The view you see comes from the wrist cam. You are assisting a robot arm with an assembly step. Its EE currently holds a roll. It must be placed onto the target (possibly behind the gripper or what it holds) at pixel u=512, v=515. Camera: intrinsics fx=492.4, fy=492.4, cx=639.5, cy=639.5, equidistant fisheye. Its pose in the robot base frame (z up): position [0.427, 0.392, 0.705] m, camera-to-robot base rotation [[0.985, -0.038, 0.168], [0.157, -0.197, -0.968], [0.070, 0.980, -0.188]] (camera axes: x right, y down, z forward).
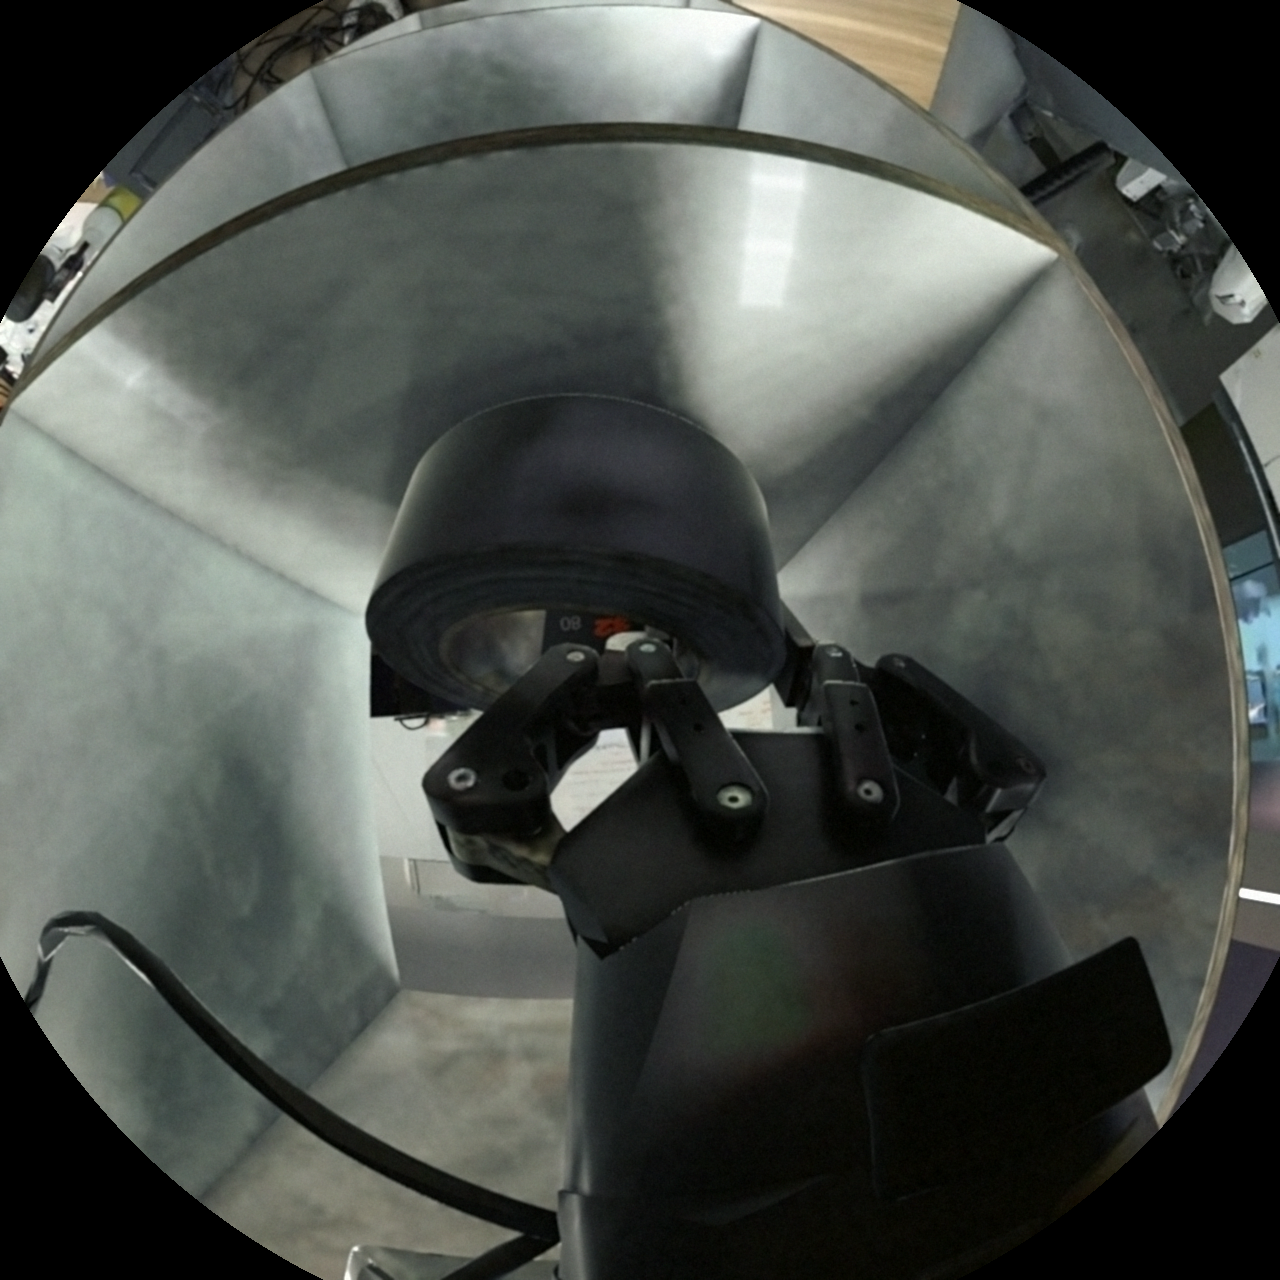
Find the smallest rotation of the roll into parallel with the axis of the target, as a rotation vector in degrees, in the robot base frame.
[14, 8, 0]
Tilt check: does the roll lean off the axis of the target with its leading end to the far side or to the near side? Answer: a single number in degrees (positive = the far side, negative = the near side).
+14.3
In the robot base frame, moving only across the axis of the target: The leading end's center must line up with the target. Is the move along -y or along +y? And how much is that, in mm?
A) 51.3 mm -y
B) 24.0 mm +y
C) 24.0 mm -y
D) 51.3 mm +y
C
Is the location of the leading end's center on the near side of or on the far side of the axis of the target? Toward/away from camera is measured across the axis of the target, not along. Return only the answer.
Near side
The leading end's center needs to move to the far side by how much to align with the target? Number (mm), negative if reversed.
+24.5
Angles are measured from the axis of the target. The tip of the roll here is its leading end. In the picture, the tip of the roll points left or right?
right
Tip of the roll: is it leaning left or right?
Right.
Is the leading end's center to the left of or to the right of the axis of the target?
Right
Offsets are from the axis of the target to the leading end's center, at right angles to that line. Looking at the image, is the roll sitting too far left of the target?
No
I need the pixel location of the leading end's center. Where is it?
(584, 542)
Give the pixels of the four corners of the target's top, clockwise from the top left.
(7, 405), (1063, 252), (758, 595), (371, 621)
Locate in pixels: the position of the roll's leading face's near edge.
(609, 395)
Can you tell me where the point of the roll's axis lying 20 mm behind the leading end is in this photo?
(579, 589)
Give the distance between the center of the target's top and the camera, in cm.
20.7 cm
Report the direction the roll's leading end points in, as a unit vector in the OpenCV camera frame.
[0.02, -0.90, 0.44]
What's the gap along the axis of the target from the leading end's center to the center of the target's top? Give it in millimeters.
22.7 mm
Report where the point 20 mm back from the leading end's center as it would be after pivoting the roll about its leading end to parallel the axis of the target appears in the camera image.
(586, 596)
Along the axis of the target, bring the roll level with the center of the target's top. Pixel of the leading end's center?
(582, 486)
